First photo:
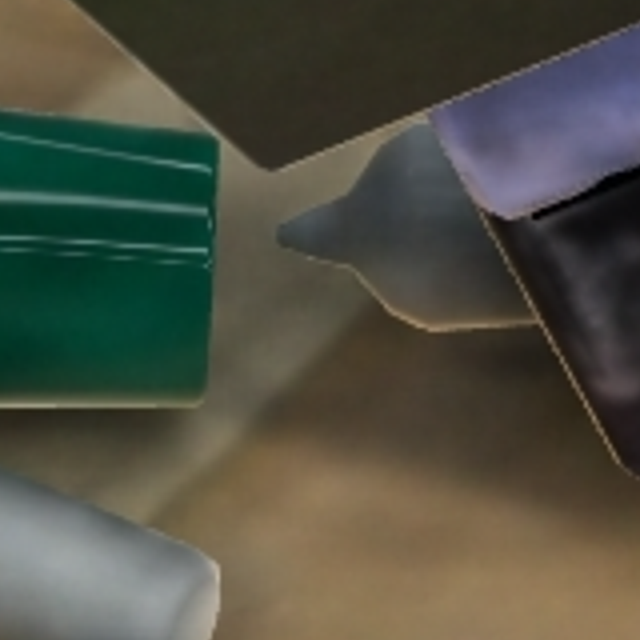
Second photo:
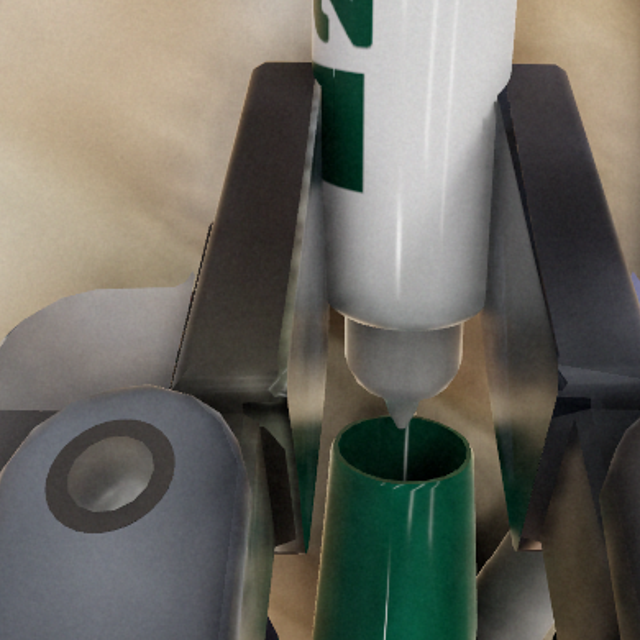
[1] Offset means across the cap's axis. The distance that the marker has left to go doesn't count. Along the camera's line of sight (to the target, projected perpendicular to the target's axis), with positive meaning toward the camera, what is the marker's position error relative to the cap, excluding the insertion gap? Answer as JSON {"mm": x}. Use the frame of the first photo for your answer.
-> {"mm": 1.0}
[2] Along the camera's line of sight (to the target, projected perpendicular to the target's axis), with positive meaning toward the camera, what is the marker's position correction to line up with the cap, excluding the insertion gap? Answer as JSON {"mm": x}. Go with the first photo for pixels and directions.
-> {"mm": -1.0}
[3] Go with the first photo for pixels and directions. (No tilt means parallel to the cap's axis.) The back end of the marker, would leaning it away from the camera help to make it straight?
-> Yes
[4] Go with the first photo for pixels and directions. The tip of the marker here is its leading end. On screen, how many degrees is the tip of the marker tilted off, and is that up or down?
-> 7°, down
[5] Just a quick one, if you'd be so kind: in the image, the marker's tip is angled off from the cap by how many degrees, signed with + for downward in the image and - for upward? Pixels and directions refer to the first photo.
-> +7°
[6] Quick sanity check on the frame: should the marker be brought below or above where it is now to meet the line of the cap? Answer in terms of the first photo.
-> Below
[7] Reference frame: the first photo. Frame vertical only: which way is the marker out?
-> Toward the top
